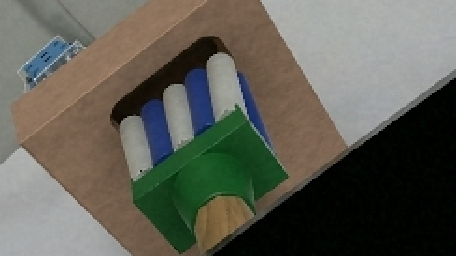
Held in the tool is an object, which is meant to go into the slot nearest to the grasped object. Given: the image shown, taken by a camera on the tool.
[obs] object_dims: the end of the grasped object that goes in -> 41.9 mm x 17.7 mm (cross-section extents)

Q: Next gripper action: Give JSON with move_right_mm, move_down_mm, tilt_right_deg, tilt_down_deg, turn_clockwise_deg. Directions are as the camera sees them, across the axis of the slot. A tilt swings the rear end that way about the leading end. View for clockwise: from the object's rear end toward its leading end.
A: {"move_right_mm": -0.8, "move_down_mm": -2.5, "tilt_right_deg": 12, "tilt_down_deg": 2, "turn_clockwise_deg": 1}
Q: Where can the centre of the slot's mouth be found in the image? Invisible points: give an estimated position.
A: x=174, y=91
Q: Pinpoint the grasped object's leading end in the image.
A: x=183, y=104
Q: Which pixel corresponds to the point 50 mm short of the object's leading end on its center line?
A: x=210, y=182
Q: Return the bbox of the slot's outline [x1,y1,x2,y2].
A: [111, 36, 235, 145]
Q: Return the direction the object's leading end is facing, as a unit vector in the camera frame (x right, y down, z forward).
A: [-0.20, -0.32, 0.93]
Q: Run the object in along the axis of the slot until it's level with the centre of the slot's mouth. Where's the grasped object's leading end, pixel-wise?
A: x=177, y=98
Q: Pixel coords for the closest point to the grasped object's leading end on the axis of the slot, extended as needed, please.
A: x=180, y=97
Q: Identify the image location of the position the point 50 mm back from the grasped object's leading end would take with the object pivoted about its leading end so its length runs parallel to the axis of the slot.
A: x=250, y=183
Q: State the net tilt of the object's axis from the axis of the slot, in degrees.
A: 12 degrees
